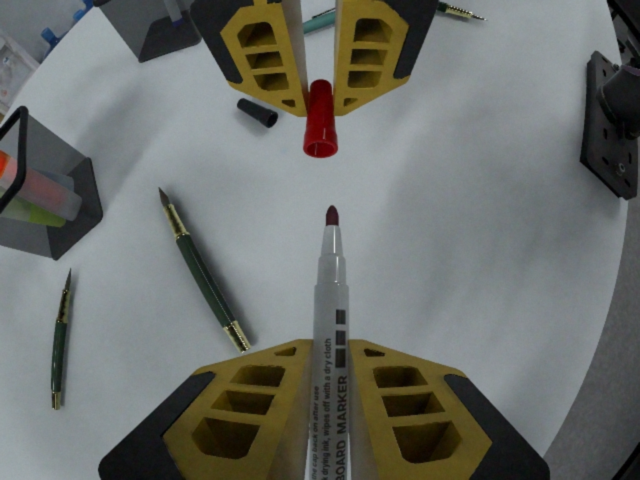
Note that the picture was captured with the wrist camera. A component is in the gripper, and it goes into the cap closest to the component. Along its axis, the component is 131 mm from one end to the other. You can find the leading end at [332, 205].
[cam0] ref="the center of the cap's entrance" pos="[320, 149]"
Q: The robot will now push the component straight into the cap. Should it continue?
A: No. Tilt the component's tail end 6 degrees away from the camera, pivoting on its leading end. Move the component 4 mm left and 2 mm away from the camera. Then slide it straight in.
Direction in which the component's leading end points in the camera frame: [0.02, -0.94, 0.35]
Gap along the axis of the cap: 25 mm
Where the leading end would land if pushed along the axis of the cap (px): [331, 147]
